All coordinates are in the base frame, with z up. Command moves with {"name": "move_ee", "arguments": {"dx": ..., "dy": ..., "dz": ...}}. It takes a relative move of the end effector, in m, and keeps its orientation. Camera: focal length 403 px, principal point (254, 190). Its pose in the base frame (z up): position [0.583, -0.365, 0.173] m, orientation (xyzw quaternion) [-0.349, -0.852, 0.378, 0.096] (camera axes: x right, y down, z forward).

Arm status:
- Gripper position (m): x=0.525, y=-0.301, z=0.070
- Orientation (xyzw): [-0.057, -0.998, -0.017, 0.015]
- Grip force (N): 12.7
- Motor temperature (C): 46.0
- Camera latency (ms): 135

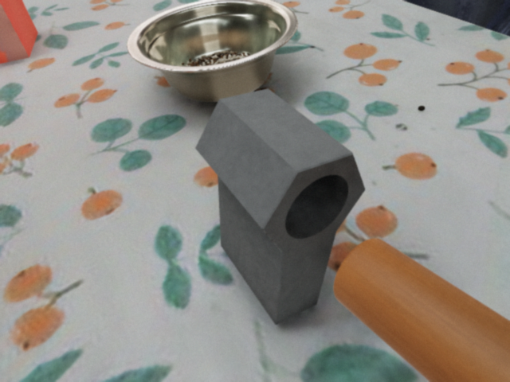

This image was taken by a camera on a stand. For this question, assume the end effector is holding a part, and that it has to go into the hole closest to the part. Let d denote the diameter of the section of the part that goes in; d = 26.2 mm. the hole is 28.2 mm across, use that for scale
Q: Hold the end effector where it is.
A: {"name": "move_ee", "arguments": {"dx": 0.000, "dy": 0.000, "dz": 0.000}}
